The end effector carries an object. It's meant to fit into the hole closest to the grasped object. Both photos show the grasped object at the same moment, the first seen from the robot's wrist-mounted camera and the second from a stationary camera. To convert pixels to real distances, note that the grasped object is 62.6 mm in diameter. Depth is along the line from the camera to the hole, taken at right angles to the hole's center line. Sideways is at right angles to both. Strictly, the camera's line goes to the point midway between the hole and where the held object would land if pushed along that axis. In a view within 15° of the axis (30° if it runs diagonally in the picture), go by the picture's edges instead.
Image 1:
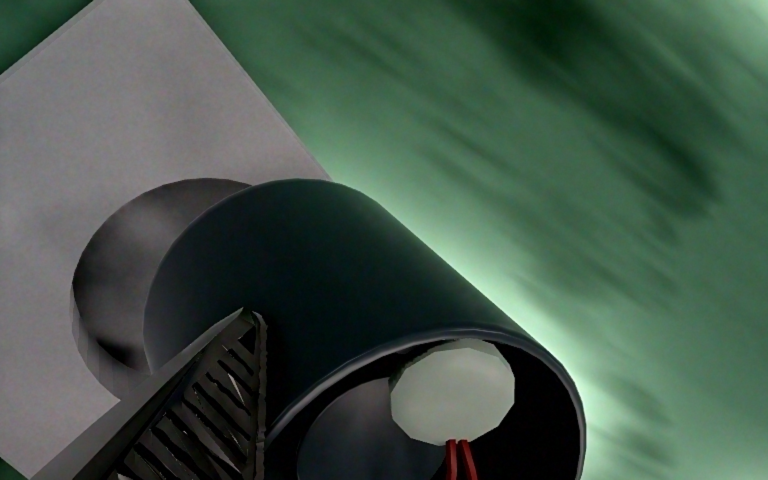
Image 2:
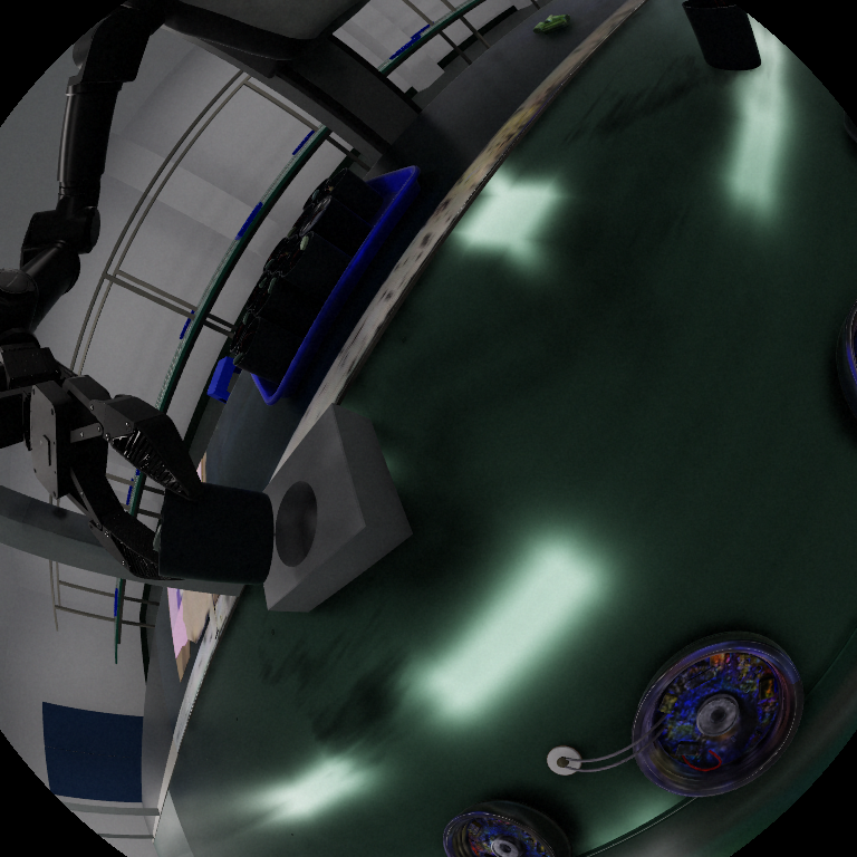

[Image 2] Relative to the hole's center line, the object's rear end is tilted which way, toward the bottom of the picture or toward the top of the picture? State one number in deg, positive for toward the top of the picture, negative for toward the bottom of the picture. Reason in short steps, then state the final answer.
Leading end at (262, 538)
50 mm back along its center line: (189, 529)
If it were straight, that would be at (191, 524)
The difference has a component of 6.1 px toward the bottom of the picture
At about 1.59 px/mm, that's 6.1 / 1.59 = 3.8 mm
Its rear end leans asin(3.8 / 50) = 4° that way, so its leading end points toward the top of the picture
Final answer: -4
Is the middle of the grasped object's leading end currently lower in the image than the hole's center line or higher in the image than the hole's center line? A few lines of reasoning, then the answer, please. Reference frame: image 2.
Leading end at (262, 538), hole at (294, 523)
Gap along the axis ≈ 26.0 mm
Pushed straight in, it lands at (295, 544)
Its miss has a component of 20.4 px toward the bottom of the picture
Scale that way ≈ 1.38 px/mm
Offset = 20.4 / 1.38 = 14.8 mm
Final answer: Lower
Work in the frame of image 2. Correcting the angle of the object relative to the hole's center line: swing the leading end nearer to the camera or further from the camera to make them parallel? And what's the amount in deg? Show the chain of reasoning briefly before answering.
If it were straight, the object would be seen about 67° from end-on
It's seen about 75° from end-on
Its rear end leans 75 - 67 = 8° further from the camera, so its leading end points nearer to the camera
Final answer: Further, 8°
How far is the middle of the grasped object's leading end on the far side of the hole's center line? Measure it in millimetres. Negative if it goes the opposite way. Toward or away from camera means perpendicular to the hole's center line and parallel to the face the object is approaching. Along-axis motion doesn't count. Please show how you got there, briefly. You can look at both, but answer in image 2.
Image 2: leading end at (262, 538), hole at (294, 523)
Image 1: leading end at (285, 307), hole at (206, 304)
Let g be the gap along the axis, d the offset away from image 2's camera, and s the offset downward in image 2
s ≈ 14.8 mm
In image 2 it looks 20.1 mm out along the axis: 0.89 g + 0.47 d - 0.01 s = 20.1
In image 1 it looks 6.9 mm out along the axis: 0.36 g + 0.91 d + 0.2 s = 6.9
Solving: g = 25.9 mm, d = -5.9 mm
Final answer: -5.9
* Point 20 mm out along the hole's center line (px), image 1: (217, 333)
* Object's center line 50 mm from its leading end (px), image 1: (371, 438)
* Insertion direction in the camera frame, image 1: [-0.32, -0.26, 0.91]
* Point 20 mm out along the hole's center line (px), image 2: (269, 518)
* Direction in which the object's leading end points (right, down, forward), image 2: [0.75, 0.21, 0.62]
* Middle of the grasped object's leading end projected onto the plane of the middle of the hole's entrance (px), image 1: (263, 272)
